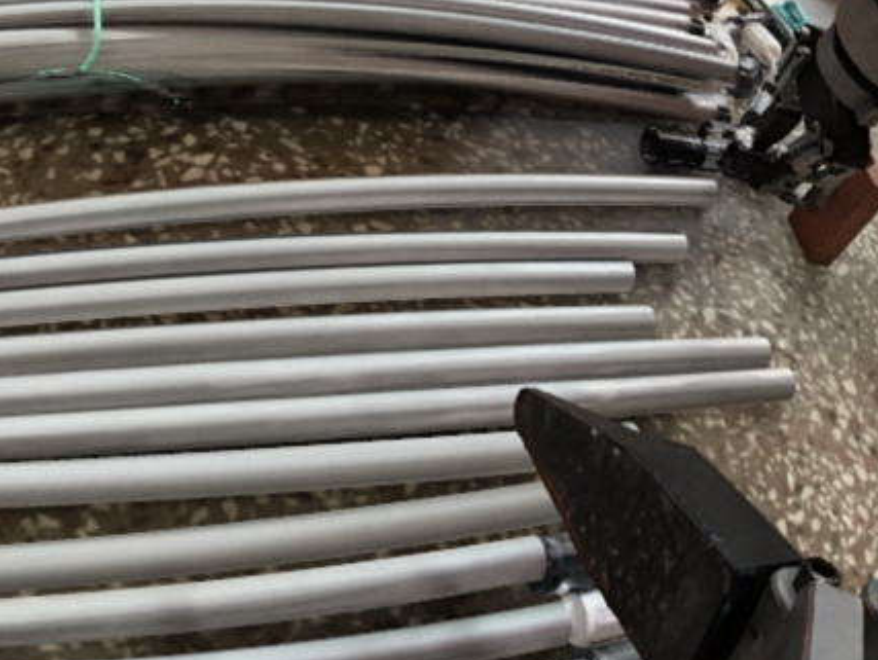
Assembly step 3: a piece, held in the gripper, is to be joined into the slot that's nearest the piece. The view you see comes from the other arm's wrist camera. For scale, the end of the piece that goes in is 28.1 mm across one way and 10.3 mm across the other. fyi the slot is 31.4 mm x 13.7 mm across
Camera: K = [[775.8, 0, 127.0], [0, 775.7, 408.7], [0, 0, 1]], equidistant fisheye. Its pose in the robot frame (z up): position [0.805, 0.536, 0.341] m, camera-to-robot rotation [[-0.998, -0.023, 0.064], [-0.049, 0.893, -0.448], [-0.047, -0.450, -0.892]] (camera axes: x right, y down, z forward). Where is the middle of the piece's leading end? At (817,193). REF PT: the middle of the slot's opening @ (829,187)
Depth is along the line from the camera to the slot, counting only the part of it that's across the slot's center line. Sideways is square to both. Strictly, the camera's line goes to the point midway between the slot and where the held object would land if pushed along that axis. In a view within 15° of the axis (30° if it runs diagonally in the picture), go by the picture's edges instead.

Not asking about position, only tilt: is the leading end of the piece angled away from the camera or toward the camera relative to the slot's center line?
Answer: Toward

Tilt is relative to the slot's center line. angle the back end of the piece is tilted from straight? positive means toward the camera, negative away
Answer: -11.4°

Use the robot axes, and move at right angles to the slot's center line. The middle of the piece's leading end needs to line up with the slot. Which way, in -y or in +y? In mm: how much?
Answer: 6.3 mm -y

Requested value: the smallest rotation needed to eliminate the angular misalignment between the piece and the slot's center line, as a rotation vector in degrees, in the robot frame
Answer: [0, -1, 14]

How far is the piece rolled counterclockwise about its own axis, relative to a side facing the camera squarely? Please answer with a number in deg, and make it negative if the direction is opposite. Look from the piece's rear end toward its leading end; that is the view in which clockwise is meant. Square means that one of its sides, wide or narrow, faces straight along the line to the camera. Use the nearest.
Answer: -16.9

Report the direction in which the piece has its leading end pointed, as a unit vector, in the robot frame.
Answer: [-0.97, 0.24, 0.02]

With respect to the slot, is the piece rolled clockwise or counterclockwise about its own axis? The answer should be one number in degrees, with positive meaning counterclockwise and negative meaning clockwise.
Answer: 17.9

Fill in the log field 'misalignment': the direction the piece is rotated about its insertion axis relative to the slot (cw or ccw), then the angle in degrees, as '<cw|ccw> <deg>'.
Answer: ccw 17.9

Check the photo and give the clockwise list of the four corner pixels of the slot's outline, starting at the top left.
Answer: (836,165), (844,180), (822,207), (814,193)

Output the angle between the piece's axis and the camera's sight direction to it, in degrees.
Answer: 55.6

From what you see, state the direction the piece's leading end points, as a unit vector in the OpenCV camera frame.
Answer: [0.96, 0.23, -0.19]

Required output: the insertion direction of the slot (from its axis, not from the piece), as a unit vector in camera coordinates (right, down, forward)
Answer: [1.00, 0.02, -0.06]

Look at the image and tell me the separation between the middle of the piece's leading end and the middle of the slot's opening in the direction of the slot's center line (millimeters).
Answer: 15.5

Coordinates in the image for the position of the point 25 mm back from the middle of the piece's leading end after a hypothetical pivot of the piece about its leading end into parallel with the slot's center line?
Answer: (795,188)

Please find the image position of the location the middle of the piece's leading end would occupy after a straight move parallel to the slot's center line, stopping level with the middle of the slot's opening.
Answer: (830,197)
